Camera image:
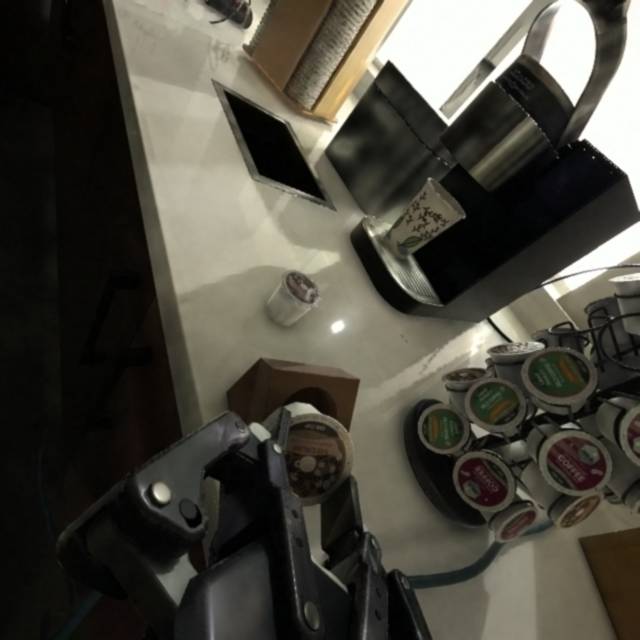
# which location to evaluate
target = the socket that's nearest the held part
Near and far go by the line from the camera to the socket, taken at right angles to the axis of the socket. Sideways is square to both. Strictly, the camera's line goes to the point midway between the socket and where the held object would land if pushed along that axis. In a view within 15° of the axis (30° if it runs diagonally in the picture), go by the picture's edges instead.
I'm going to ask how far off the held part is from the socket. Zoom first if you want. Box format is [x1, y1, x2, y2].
[210, 350, 350, 490]
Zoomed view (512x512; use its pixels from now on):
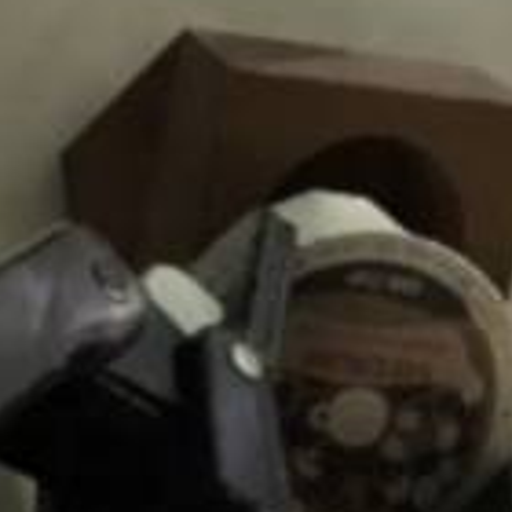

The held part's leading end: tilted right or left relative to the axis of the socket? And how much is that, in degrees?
7° right

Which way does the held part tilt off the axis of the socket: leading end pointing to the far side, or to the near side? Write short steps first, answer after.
Leading end at (318, 290)
30 mm back along its center line: (344, 360)
If it were straight, that would be at (382, 367)
The difference has a component of 29.5 px to the near side
At about 5.39 px/mm, that's 29.5 / 5.39 = 5.5 mm
Its back end leans asin(5.5 / 30) = 11° that way, so its leading end points to the far side
Final answer: far side

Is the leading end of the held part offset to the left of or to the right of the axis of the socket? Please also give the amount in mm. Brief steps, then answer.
Leading end at (318, 290), socket at (360, 248)
Gap along the axis ≈ 4.6 mm
Pushed straight in, it lands at (310, 280)
Its miss has a component of 58.3 px left
Scale that way ≈ 5.56 px/mm
Offset = 58.3 / 5.56 = 10.5 mm
Final answer: 10.5 mm left
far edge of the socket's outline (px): (425, 322)
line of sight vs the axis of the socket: 31°
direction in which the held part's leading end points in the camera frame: [-0.20, -0.05, 0.98]
